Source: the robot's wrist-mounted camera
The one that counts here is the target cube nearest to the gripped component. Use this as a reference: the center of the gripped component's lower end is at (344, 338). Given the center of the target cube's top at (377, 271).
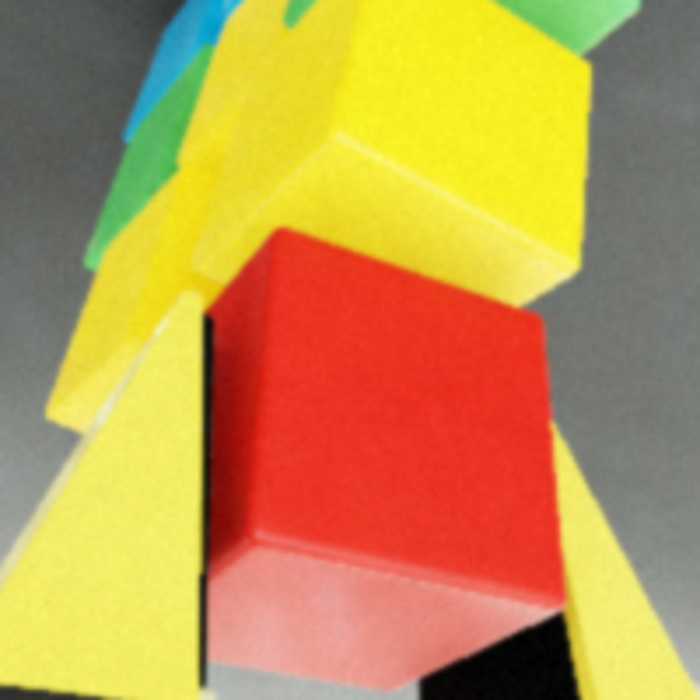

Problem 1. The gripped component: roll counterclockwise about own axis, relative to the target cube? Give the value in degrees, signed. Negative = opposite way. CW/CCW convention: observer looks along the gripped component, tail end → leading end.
4

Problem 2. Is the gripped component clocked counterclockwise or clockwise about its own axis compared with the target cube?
counterclockwise

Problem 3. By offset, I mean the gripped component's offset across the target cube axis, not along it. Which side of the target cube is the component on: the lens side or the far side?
the far side

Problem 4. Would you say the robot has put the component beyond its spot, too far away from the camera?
Yes

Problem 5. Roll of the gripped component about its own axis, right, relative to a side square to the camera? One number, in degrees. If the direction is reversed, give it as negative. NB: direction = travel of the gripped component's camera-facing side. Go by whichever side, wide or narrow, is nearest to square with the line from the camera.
27

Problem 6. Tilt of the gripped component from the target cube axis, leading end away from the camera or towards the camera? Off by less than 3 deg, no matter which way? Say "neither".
neither

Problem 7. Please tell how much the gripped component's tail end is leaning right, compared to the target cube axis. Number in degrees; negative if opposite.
8

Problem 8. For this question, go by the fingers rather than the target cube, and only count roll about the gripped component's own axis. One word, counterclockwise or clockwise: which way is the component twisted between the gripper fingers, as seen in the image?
counterclockwise

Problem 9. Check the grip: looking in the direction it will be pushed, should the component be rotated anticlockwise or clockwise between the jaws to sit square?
It should be rotated clockwise between the jaws.
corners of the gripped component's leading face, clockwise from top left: (277, 217), (547, 311), (396, 429), (156, 363)
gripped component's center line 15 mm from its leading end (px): (339, 472)
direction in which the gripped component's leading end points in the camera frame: [0.00, -0.79, 0.62]
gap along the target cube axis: 5.5 mm
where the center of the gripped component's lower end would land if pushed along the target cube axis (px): (353, 294)
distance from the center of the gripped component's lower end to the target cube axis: 5.6 mm
